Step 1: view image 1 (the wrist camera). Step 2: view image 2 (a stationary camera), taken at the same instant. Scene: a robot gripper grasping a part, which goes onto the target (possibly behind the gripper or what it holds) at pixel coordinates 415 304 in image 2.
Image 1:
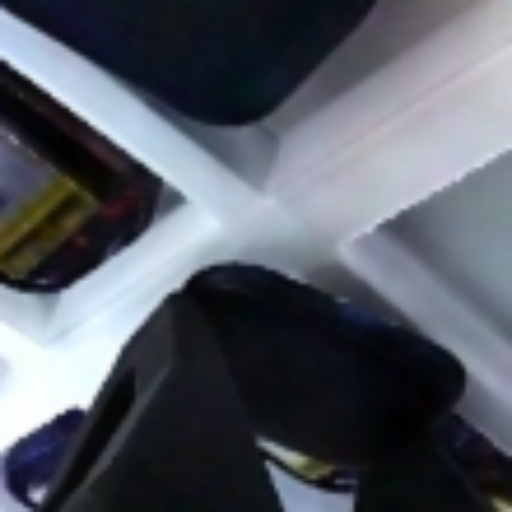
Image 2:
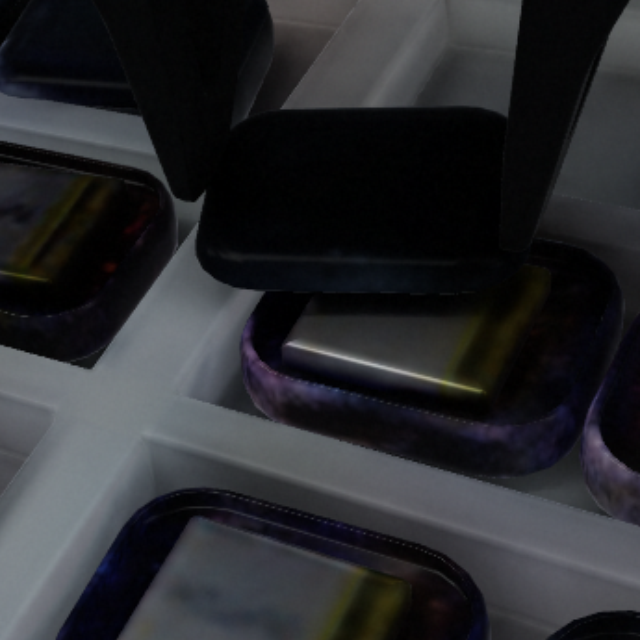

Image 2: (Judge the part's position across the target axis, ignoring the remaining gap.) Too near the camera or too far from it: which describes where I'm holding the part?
Too far from it.
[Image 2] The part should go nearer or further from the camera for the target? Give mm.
Nearer, 17.9 mm.
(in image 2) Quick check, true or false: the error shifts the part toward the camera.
False
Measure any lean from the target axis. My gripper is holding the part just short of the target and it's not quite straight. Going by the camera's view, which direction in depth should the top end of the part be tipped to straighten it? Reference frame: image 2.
Away from the camera
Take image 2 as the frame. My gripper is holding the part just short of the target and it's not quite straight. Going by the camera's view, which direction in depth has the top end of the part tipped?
Toward the camera
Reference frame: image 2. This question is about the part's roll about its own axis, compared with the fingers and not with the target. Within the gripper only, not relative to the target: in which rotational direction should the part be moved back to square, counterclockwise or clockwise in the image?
Clockwise
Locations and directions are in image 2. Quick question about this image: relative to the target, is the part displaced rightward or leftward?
It's displaced leftward.
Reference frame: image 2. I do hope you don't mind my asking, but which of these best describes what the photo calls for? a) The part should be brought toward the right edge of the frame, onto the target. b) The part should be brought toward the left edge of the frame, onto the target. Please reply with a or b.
a
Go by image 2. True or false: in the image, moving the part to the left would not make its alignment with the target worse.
False
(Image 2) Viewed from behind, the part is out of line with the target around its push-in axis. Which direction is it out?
Counterclockwise
